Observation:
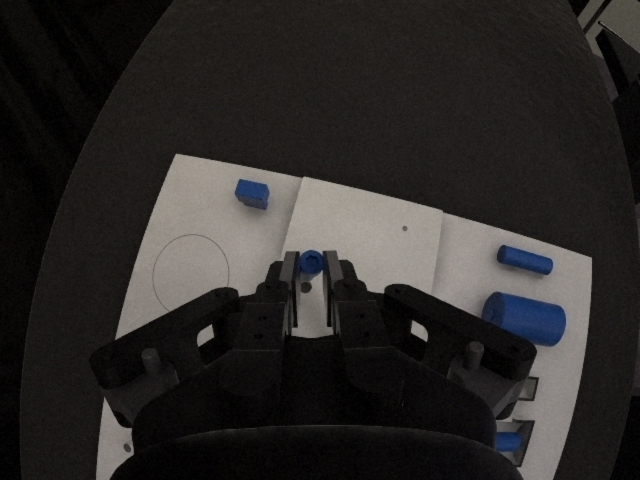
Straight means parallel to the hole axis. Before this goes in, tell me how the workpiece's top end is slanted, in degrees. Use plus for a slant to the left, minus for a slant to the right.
-5.8°
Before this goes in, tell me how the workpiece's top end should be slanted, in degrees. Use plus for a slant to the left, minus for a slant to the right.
+5.8°
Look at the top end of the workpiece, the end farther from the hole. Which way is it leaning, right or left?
Right
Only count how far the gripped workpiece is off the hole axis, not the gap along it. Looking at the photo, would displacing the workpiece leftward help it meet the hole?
Yes
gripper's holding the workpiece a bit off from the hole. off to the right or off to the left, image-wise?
to the right
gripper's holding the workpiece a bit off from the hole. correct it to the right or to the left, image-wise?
to the left
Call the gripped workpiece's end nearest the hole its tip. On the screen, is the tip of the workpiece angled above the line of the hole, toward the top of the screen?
No
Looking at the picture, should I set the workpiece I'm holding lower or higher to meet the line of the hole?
lower
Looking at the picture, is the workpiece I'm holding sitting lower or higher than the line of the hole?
higher
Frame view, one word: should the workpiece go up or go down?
down
